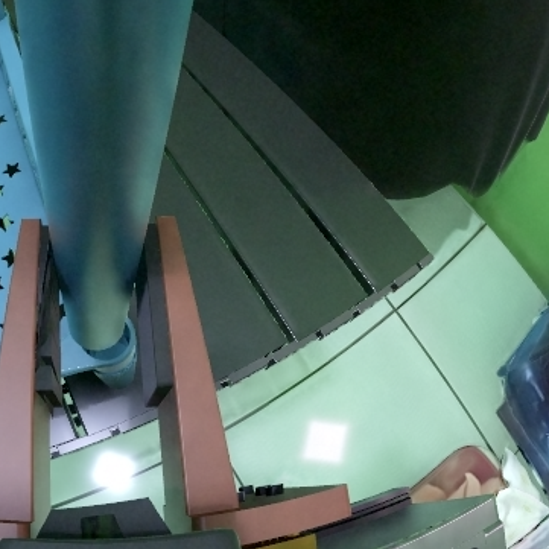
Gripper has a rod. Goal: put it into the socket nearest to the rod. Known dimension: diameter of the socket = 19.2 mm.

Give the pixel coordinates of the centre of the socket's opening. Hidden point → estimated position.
[104, 335]

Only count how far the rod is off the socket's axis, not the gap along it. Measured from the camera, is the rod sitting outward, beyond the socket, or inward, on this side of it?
Inward

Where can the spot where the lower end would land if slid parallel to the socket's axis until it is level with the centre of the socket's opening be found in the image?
[105, 349]

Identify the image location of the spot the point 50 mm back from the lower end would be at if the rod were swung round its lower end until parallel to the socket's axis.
[68, 251]

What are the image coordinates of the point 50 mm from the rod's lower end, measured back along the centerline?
[97, 249]

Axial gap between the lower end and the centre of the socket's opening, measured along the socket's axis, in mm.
29 mm
